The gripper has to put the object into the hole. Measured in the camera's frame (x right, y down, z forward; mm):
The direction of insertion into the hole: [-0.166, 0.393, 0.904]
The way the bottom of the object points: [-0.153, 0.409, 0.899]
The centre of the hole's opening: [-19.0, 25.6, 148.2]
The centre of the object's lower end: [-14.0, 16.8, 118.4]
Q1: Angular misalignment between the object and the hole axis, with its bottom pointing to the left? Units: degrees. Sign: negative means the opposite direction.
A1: -0.8
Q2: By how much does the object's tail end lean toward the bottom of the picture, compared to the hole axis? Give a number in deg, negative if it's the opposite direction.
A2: -1.0
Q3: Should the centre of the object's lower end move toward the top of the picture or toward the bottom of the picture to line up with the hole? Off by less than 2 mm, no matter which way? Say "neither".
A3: up
